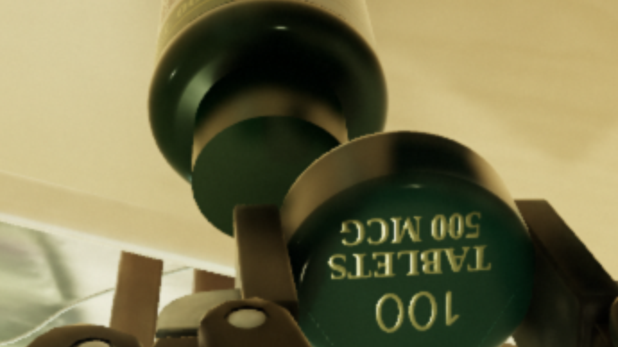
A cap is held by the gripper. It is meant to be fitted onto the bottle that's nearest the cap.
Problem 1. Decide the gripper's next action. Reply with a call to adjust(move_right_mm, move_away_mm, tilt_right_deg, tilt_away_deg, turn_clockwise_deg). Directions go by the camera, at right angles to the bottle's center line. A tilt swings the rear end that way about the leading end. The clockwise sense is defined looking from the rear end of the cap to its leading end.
adjust(-20.0, 4.8, -1, 5, 0)
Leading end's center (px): (394, 232)
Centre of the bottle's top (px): (272, 183)
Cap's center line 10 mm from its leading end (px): (403, 269)
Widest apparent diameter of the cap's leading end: 240 px
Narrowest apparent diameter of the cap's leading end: 196 px
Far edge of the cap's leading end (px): (403, 325)
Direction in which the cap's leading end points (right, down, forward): [-0.01, -0.44, 0.90]
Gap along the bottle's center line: 23.7 mm
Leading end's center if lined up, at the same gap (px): (277, 269)
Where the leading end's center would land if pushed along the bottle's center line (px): (376, 148)
